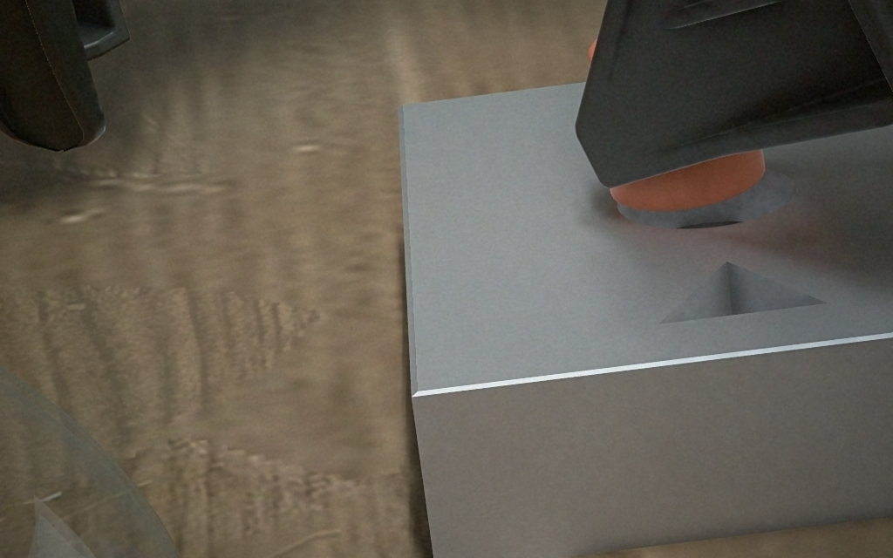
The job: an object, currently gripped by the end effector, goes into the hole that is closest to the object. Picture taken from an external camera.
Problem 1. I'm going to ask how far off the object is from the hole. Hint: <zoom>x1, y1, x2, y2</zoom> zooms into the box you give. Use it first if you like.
<zoom>533, 50, 893, 410</zoom>
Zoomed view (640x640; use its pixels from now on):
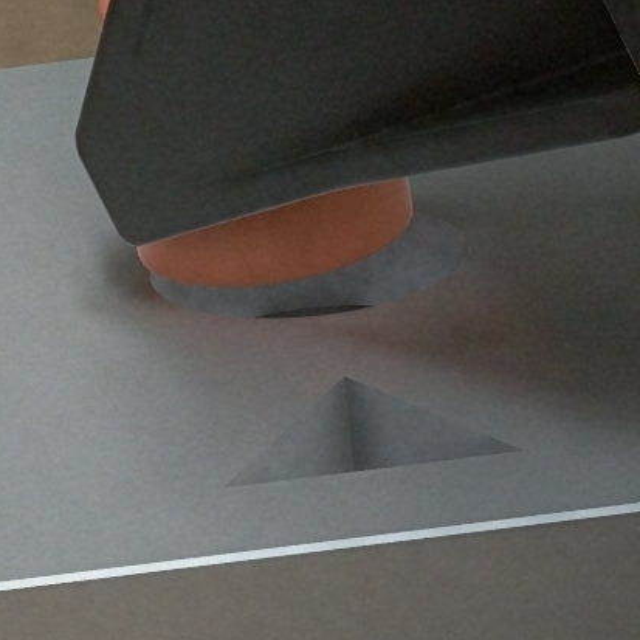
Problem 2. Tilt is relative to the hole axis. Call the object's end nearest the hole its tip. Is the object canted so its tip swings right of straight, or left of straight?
Right
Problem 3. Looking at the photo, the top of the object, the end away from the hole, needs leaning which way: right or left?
right
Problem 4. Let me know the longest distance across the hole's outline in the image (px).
319
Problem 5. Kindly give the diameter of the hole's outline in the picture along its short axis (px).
110
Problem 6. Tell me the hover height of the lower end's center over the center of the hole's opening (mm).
2.8
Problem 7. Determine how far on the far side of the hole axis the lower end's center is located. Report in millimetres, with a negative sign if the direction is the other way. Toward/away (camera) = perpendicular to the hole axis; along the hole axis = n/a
1.3
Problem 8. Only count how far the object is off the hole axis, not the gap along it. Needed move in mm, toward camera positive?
1.3 mm
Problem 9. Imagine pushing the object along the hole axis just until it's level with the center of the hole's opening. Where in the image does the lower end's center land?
(278, 258)
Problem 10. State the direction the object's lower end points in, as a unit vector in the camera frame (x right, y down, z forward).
[0.18, 0.91, 0.38]
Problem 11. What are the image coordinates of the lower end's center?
(275, 231)
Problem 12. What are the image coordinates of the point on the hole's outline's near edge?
(314, 316)
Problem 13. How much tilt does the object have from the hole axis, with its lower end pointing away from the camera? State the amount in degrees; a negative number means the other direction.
1
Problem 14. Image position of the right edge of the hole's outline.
(467, 244)
